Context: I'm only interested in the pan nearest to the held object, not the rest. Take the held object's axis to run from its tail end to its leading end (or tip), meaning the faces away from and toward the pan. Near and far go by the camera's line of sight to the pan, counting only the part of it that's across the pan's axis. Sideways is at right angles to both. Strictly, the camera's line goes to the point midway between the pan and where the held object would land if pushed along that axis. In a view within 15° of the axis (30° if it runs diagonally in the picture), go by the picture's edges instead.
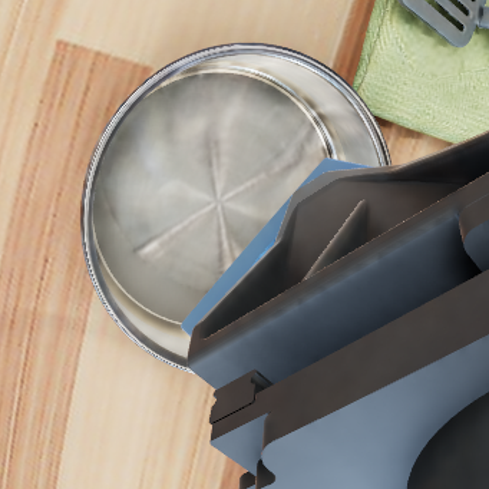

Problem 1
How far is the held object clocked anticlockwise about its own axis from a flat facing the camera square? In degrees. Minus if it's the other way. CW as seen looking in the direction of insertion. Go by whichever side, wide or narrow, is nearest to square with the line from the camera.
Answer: -15
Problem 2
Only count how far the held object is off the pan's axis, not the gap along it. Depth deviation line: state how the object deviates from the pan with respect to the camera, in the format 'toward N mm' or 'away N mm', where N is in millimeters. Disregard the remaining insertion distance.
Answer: away 9 mm
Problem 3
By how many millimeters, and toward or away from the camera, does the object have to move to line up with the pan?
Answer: 9 mm toward the camera.
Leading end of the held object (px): (287, 273)
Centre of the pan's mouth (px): (252, 215)
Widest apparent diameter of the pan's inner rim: 321 px
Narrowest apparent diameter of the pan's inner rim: 294 px
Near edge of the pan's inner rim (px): (108, 142)
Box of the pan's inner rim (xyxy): [90, 51, 390, 369]
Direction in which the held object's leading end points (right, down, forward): [-0.56, -0.22, 0.80]
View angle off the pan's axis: 24 deg
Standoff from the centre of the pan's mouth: 18 mm
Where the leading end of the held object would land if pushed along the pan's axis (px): (263, 259)
